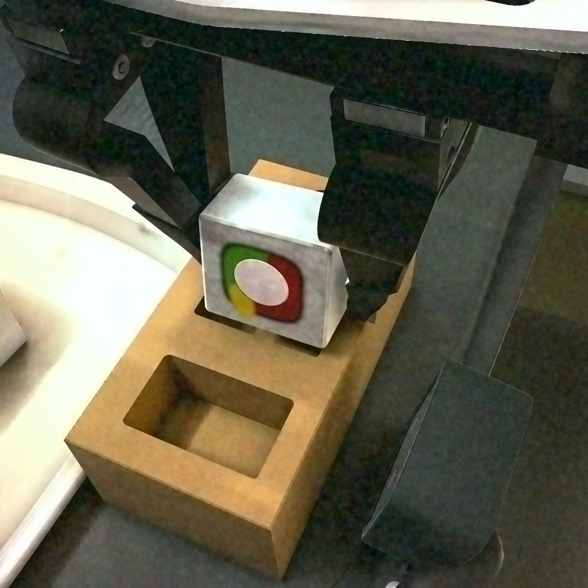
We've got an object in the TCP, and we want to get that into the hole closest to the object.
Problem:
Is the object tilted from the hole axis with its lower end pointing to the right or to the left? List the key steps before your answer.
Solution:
Lower end at (278, 307)
30 mm back along its center line: (278, 225)
If it were straight, that would be at (271, 237)
The difference has a component of 8.4 px to the right
At about 3.84 px/mm, that's 8.4 / 3.84 = 2.2 mm
Its top leans asin(2.2 / 30) = 4° that way, so its lower end points to the left
Answer: left
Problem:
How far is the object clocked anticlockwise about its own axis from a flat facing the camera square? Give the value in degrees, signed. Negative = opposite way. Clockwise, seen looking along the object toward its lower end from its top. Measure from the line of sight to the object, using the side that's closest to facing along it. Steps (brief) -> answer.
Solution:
Across its lower end, its midline runs from (221, 289) to (338, 326)
Square to the camera, that would run from (214, 306) to (342, 307)
So it's rolled about 24° clockwise
Answer: -24
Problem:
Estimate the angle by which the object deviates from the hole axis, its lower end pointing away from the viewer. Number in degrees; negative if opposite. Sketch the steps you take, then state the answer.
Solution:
Lower end at (278, 307)
30 mm back along its center line: (278, 225)
If it were straight, that would be at (271, 237)
The difference has a component of 12.0 px away from the viewer
At about 2.82 px/mm, that's 12.0 / 2.82 = 4.3 mm
Its top leans asin(4.3 / 30) = 8° that way, so its lower end points toward the viewer
Answer: -8
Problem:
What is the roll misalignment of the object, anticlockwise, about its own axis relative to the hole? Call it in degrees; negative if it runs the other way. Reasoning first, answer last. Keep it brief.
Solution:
Across its lower end, its midline runs from (221, 289) to (338, 326)
Matched to the hole, that would run from (221, 288) to (338, 327)
So it's rolled about 1° anticlockwise
Answer: 1
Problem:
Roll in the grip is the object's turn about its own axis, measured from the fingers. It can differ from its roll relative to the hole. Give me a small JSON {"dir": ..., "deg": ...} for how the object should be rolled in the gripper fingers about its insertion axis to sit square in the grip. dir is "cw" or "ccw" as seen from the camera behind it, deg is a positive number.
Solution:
{"dir": "cw", "deg": 4}
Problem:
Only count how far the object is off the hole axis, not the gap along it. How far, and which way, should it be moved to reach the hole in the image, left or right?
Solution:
2.1 mm left
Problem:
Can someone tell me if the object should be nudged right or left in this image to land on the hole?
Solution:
It should be nudged left.
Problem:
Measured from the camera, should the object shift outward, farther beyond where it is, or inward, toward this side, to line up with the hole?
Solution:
Outward
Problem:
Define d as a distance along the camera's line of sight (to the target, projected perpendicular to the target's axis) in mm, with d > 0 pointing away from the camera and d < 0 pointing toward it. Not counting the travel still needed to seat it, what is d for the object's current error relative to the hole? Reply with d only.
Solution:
-3.5
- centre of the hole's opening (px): (270, 304)
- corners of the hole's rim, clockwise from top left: (229, 256), (349, 294), (317, 357), (192, 313)
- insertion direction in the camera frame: [0.04, 0.61, 0.79]
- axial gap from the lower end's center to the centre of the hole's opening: 2.8 mm
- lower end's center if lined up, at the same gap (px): (270, 298)
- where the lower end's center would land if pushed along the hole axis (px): (278, 312)
